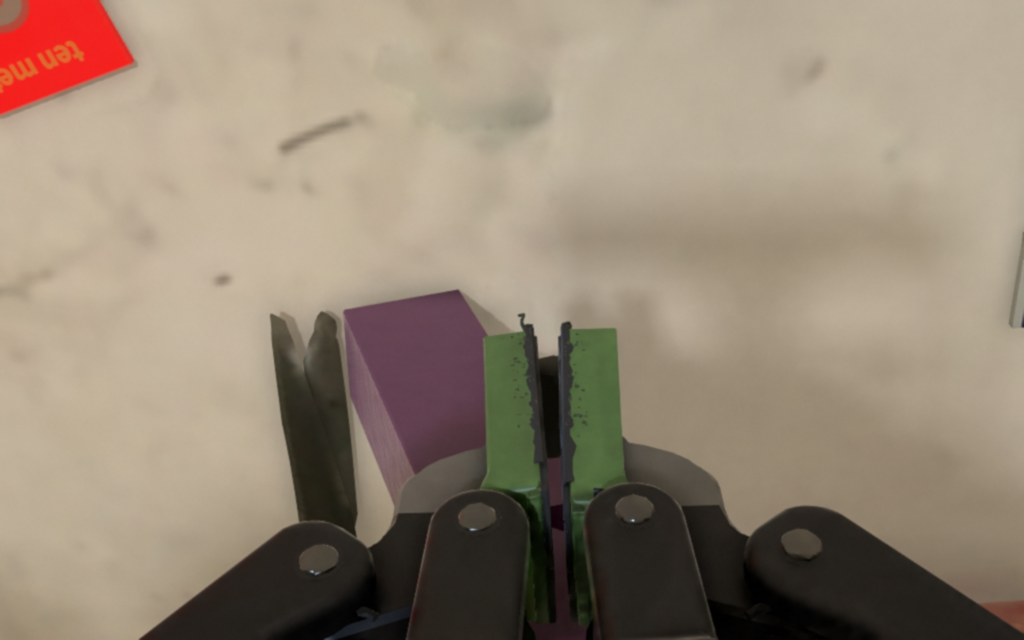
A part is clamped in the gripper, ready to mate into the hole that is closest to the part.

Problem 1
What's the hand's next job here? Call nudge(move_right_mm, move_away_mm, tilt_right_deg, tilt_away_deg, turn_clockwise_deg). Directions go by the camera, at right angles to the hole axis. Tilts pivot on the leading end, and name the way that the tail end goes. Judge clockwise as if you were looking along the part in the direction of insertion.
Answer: nudge(2.8, 1.8, 0, -7, 0)
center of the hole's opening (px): (563, 517)
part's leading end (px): (550, 452)
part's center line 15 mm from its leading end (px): (553, 372)
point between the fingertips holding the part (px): (553, 380)
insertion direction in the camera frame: [-0.02, 0.84, 0.54]
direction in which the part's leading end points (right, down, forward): [-0.02, 0.90, 0.44]
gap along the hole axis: 1.57 cm
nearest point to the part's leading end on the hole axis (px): (567, 447)
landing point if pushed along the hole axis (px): (546, 523)
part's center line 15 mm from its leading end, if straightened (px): (553, 379)
